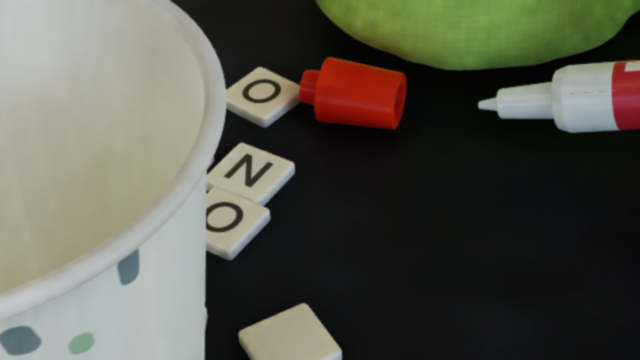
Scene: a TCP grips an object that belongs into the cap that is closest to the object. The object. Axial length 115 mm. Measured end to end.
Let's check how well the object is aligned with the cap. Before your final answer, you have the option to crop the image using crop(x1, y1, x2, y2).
crop(350, 0, 640, 290)
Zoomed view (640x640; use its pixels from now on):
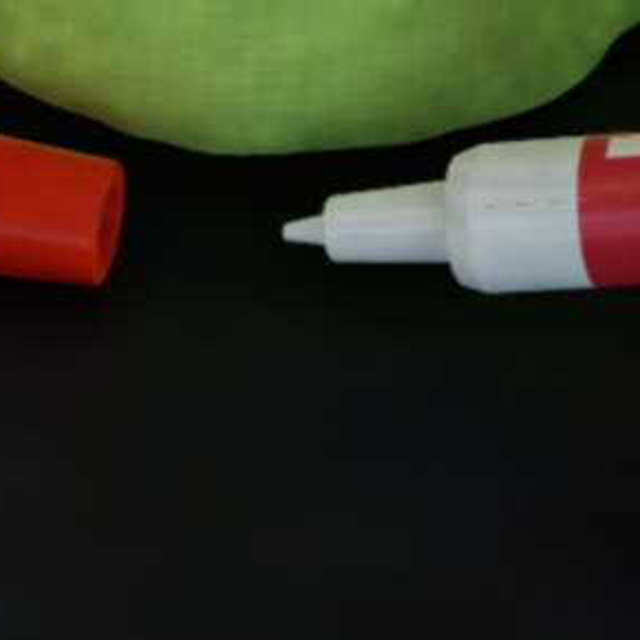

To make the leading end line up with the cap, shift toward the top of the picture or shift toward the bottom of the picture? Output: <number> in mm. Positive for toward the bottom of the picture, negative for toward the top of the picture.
2.4

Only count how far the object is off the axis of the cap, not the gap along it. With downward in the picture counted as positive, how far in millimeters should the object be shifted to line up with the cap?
+2.4 mm

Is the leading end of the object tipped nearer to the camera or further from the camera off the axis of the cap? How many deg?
Further, 10 degrees

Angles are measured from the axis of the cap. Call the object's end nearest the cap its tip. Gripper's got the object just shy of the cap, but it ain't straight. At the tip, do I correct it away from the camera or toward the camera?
Toward

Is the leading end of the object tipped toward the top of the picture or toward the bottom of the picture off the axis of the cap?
Down

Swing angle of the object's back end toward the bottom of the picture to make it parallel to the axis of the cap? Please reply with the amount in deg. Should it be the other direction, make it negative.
12

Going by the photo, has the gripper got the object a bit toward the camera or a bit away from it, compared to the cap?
A bit toward the camera, 2.6 mm.
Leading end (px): [284, 232]
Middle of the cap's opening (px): [108, 223]
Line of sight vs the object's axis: 72 degrees
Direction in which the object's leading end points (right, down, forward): [-0.90, 0.04, 0.43]

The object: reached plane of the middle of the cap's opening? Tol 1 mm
No
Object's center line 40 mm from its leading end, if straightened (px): [611, 284]
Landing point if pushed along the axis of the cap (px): [107, 204]
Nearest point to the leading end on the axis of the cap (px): [284, 252]
